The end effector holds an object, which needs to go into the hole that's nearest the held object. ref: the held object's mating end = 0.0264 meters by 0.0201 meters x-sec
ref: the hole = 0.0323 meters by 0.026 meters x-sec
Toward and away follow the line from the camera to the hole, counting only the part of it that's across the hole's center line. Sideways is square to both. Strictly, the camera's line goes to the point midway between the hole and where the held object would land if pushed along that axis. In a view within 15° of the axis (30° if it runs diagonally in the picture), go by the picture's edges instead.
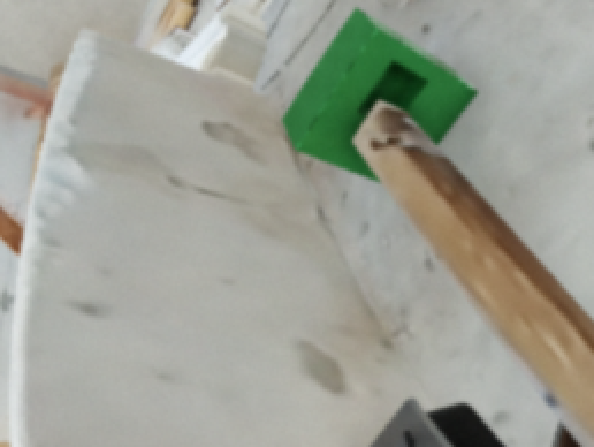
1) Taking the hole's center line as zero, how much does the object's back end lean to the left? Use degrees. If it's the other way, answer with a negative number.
0

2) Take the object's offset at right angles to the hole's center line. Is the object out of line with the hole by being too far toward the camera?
No

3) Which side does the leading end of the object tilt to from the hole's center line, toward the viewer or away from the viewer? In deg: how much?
3° toward
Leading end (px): (378, 125)
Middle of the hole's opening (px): (392, 96)
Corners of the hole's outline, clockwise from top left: (393, 60), (428, 81), (393, 129), (356, 111)
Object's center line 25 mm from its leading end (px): (398, 151)
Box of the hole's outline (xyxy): [356, 60, 428, 129]
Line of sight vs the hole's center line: 36°
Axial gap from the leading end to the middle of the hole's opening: 3 mm
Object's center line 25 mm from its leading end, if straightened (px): (396, 150)
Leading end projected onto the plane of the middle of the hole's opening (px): (376, 122)
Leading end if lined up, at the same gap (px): (395, 98)
